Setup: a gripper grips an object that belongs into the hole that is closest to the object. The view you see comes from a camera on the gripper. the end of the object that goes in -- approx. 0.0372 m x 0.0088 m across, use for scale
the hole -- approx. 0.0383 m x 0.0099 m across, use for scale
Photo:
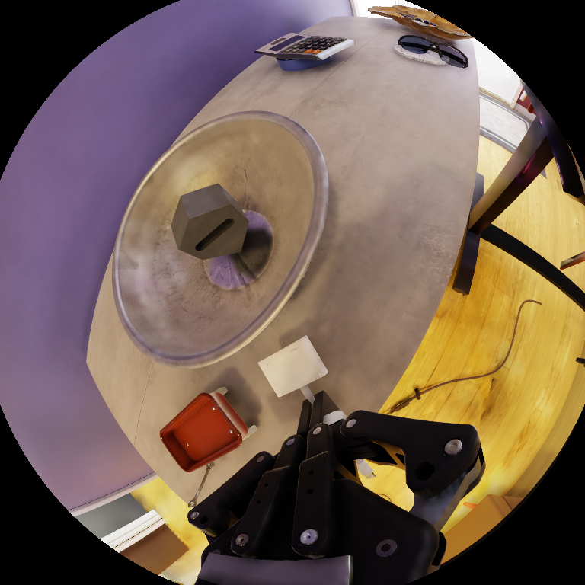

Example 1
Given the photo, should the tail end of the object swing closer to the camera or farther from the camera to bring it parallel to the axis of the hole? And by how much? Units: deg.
5.1 degrees closer

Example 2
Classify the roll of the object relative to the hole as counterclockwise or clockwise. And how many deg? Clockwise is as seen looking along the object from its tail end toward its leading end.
1.8 degrees counterclockwise

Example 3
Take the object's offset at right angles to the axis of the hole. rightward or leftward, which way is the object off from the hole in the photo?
rightward

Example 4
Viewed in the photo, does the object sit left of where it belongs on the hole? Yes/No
No

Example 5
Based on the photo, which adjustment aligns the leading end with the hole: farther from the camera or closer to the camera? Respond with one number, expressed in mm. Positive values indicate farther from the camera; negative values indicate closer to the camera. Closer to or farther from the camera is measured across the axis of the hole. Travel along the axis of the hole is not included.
-5

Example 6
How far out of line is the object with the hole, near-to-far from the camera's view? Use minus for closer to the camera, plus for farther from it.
+5 mm
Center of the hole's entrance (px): [214, 235]
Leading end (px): [281, 349]
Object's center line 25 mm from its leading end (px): [301, 383]
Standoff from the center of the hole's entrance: 97 mm
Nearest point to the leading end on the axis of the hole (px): [274, 352]
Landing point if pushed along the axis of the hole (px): [221, 236]
